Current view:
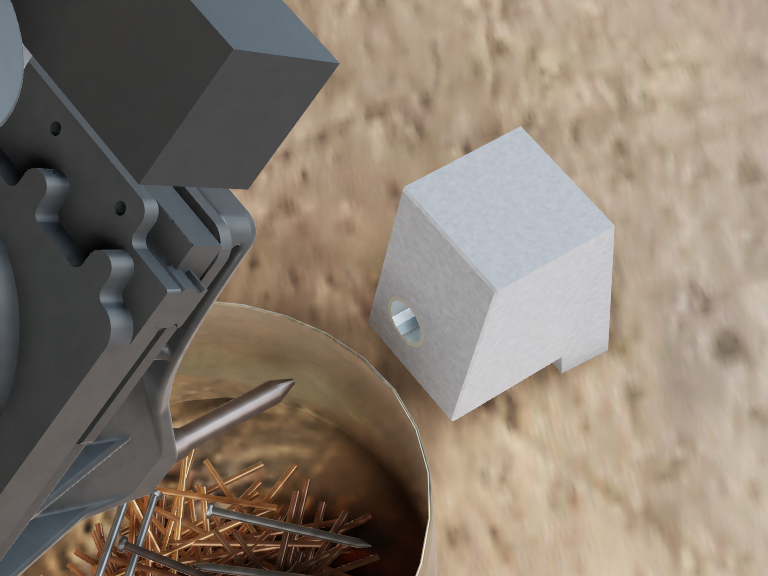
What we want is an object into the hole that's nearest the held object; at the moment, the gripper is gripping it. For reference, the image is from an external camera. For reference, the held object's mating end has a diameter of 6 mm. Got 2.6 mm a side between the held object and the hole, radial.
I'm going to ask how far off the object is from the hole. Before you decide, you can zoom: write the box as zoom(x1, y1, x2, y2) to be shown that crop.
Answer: zoom(220, 240, 520, 540)
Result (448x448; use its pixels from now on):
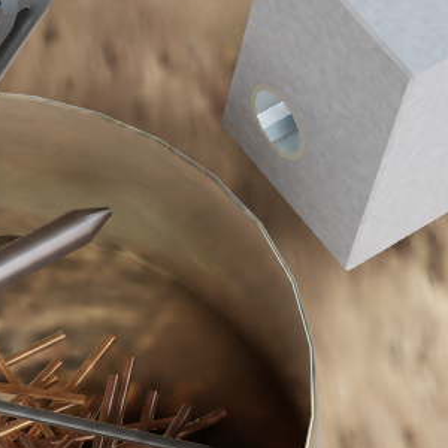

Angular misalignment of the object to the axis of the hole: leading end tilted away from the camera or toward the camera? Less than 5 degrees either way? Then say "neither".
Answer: neither

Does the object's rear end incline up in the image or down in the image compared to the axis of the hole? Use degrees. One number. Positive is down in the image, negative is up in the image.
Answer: -1

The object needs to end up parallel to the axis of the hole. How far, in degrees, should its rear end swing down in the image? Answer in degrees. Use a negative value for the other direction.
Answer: 1

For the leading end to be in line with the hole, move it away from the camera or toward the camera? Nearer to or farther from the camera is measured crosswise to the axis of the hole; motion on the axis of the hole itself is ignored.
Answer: Toward

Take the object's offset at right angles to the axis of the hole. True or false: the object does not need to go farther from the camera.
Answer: True
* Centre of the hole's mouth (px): (277, 122)
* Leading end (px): (109, 211)
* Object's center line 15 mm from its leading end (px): (30, 253)
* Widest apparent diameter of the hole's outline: 71 px
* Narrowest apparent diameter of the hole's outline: 32 px
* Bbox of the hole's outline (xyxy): [255, 90, 300, 153]
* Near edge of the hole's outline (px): (291, 114)
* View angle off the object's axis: 66 degrees
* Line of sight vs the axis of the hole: 63 degrees
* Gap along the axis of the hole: 29 mm
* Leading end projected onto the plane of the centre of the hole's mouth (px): (252, 131)
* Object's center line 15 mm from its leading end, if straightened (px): (30, 254)
